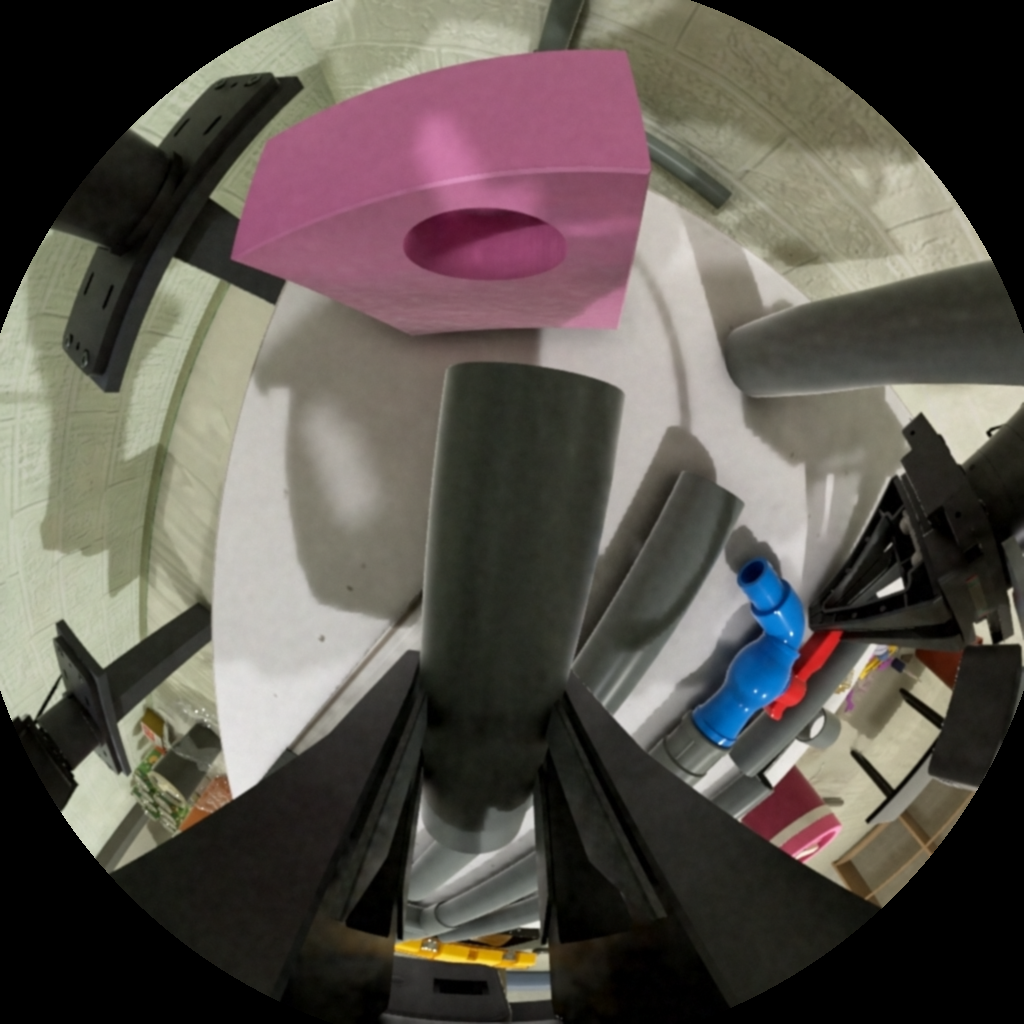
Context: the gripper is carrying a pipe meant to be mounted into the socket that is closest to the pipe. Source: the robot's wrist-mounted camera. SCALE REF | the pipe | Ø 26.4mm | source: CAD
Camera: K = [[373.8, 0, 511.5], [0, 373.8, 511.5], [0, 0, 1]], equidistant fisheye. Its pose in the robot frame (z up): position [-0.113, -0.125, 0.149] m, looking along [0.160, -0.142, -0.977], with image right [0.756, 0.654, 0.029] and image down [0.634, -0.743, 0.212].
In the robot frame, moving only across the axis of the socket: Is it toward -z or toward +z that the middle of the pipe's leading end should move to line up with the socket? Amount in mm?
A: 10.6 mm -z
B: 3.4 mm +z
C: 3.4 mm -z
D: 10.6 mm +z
A

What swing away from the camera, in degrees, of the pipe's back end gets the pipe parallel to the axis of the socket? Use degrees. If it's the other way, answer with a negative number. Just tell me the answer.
-0.6

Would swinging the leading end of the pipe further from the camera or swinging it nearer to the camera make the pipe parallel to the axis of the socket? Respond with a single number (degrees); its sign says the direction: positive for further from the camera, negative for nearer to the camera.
+0.6

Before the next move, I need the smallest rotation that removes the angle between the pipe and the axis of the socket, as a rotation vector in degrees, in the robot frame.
[0, 0, 6]

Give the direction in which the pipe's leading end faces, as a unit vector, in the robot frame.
[-0.54, 0.84, 0.01]

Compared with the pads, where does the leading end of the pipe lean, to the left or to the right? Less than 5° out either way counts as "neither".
neither

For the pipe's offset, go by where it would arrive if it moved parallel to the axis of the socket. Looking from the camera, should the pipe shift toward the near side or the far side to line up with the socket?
Far side

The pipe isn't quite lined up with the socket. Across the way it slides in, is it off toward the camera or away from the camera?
toward

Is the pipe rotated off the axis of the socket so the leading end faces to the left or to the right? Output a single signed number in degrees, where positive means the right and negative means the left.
+6.4

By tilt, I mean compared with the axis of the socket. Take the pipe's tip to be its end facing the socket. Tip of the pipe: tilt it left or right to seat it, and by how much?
Left by 6.4°
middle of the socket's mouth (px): [485, 250]
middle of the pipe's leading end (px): [536, 381]
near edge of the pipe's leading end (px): [546, 366]
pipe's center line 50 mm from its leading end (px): [493, 673]
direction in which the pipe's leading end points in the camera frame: [0.14, -0.97, -0.22]
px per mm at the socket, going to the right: 5.4
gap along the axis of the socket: 26.9 mm
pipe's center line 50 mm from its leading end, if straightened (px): [523, 676]
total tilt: 6.4°
